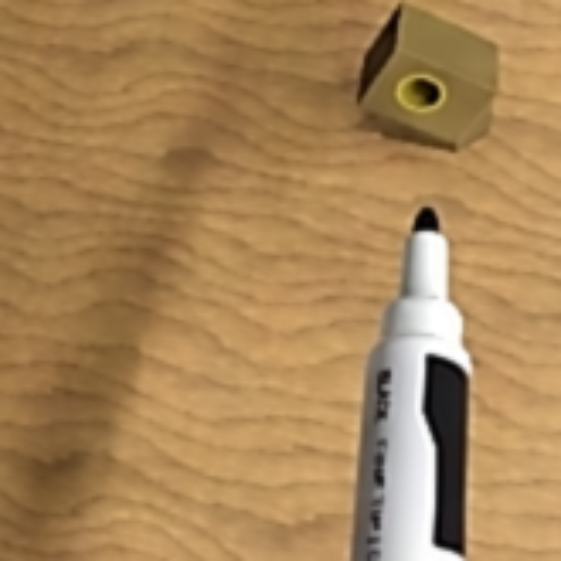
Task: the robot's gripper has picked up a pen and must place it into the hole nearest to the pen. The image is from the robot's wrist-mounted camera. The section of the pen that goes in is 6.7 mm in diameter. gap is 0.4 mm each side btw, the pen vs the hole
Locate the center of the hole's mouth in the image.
(420, 93)

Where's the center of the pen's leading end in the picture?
(427, 208)

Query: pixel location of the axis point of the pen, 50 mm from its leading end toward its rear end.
(410, 507)

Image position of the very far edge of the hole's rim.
(419, 108)

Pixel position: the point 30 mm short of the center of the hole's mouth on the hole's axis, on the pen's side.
(410, 216)

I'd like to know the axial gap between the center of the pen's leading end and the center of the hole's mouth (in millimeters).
31.2 mm

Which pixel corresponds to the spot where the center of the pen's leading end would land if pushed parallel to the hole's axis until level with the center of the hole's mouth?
(436, 79)

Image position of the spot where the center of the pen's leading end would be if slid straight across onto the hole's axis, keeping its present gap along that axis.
(410, 222)

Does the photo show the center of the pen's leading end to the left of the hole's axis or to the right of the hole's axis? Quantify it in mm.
right, 2.6 mm

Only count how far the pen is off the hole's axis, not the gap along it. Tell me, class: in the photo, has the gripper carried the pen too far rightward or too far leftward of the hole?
It has carried it too far rightward.

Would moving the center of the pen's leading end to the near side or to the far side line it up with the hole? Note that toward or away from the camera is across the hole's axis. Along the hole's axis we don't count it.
far side

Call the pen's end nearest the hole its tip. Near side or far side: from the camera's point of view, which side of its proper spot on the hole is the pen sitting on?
Near side
